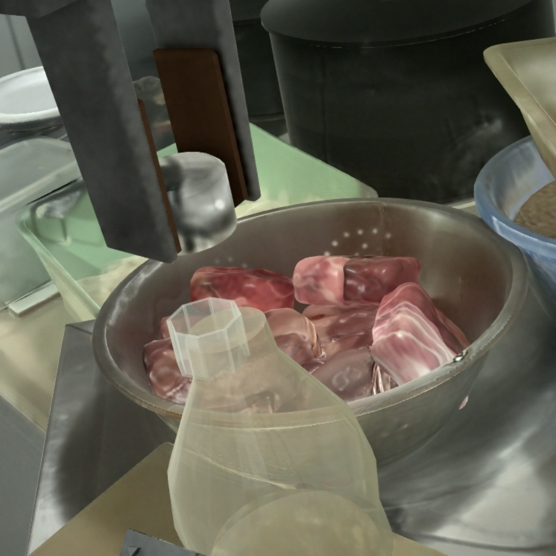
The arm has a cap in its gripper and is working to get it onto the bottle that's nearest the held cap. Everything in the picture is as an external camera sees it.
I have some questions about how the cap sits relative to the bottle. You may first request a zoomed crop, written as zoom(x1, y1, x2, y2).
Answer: zoom(20, 120, 270, 370)
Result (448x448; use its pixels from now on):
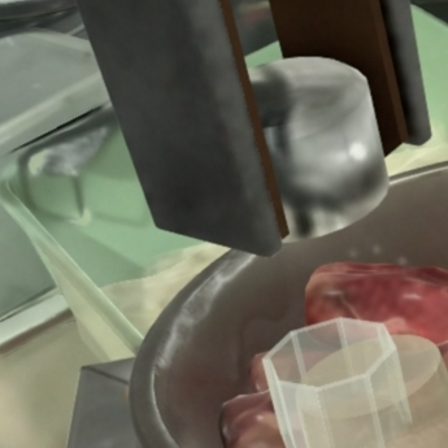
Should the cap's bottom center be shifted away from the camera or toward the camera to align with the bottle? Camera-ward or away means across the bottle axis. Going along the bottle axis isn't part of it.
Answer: Away
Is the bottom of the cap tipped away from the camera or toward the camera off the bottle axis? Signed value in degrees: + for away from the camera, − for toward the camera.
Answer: 0.5
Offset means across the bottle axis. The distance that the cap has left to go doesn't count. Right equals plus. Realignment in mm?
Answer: -1.9 mm
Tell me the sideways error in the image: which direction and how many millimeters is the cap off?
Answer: Right, 1.9 mm
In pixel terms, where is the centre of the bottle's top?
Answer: (328, 353)
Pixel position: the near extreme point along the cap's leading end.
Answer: (312, 238)
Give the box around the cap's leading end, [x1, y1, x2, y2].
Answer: [216, 155, 389, 243]
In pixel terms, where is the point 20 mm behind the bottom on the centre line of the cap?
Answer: (276, 92)
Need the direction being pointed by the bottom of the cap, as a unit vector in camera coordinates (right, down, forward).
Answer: [0.18, 0.85, 0.50]
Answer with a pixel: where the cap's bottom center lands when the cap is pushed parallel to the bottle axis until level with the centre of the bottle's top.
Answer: (340, 358)
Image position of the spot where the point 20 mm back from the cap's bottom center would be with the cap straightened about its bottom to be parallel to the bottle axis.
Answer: (278, 91)
